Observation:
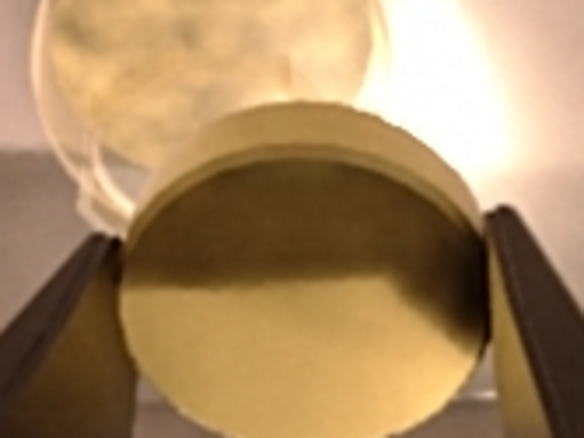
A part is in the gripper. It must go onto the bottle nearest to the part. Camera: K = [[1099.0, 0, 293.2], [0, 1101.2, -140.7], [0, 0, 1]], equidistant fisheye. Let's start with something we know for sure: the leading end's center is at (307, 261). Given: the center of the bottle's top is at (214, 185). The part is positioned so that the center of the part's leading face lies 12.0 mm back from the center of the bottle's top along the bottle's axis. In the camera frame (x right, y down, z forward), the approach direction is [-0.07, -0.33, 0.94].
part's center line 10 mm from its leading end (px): (303, 317)
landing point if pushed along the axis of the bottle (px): (299, 192)
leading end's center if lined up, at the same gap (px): (215, 254)
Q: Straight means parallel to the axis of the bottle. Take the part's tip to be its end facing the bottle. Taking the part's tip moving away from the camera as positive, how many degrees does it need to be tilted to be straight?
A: -8°
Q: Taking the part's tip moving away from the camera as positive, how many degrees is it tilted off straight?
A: 8°
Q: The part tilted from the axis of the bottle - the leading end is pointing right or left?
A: right
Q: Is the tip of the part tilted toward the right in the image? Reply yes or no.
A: yes
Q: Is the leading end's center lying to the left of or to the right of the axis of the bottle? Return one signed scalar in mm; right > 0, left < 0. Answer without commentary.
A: 9.3
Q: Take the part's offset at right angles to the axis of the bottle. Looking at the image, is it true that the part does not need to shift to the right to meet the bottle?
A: Yes
